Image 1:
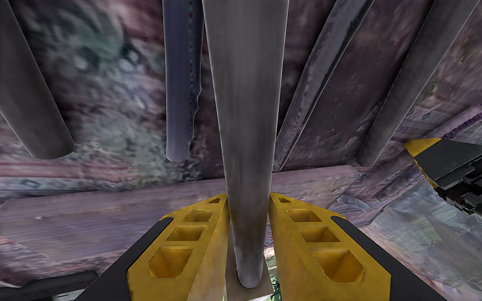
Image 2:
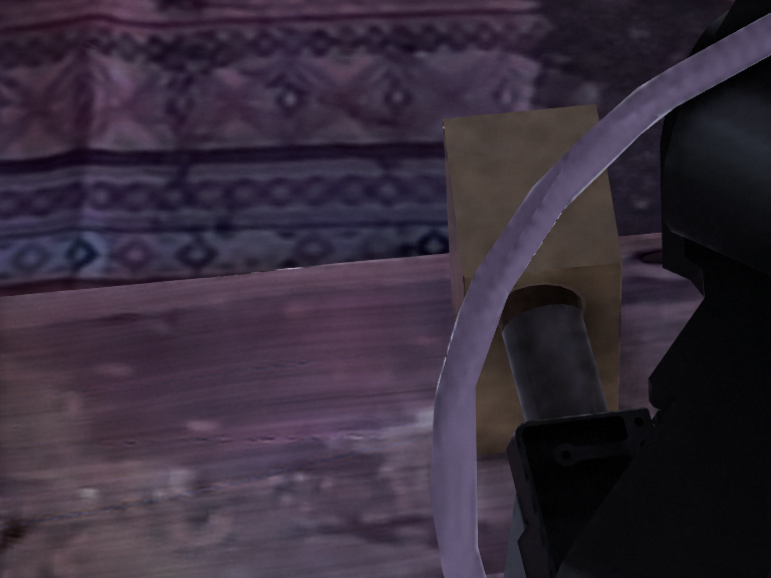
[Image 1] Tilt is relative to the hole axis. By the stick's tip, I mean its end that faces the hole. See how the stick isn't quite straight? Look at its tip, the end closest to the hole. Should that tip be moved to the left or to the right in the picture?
Left
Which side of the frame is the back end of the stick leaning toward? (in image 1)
Left
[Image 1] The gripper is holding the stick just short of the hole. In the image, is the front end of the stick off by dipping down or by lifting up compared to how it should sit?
down
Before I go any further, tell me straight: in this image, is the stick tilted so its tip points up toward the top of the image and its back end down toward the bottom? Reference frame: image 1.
No
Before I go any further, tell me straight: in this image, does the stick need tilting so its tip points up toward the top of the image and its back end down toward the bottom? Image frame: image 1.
Yes
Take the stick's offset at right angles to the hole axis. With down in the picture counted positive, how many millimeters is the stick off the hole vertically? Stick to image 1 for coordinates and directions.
2 mm
